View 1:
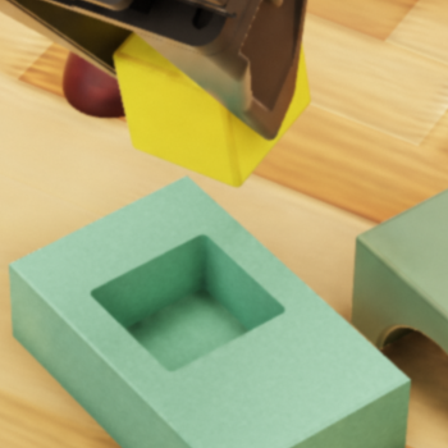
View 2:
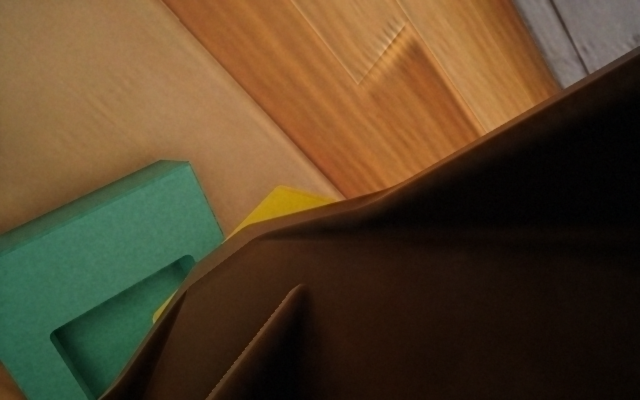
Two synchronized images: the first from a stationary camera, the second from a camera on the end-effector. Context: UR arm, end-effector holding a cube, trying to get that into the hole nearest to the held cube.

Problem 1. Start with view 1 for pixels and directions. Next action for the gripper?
Swing the cube's tail end 7.9° to the right and 3.3° away from the viewer, pivoting on its leading end. Turn it 19.5° clockwise, as seen from its tail end. Shift the cube 0.0073 m to the left and 0.0198 m toward the viewer. Then slide it straight in.
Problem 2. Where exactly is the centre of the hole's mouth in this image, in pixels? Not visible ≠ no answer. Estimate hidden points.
x=187, y=301
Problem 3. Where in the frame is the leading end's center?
x=222, y=126
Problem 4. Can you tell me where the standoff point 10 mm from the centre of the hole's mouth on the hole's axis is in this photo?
x=187, y=269
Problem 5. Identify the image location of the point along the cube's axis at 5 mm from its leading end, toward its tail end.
x=219, y=110
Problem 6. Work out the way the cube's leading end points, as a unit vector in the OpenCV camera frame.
[0.11, 0.68, 0.72]
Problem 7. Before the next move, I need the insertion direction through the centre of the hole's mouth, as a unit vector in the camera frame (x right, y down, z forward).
[-0.03, 0.73, 0.68]
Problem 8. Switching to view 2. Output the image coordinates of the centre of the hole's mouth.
x=156, y=348
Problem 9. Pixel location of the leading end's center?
x=273, y=300
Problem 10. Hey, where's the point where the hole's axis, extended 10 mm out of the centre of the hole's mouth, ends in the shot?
x=169, y=364
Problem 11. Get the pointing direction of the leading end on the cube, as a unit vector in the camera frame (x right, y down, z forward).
[-0.41, -0.12, 0.91]
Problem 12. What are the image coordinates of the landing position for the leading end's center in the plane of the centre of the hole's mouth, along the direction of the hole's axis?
x=204, y=263
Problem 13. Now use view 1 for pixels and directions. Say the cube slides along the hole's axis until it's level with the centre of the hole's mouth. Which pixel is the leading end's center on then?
x=220, y=239
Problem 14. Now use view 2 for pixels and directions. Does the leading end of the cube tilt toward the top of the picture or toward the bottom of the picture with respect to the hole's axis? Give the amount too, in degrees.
up, 1.4°
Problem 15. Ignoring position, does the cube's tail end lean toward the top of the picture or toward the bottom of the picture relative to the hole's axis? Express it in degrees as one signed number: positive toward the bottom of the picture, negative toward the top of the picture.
1.4
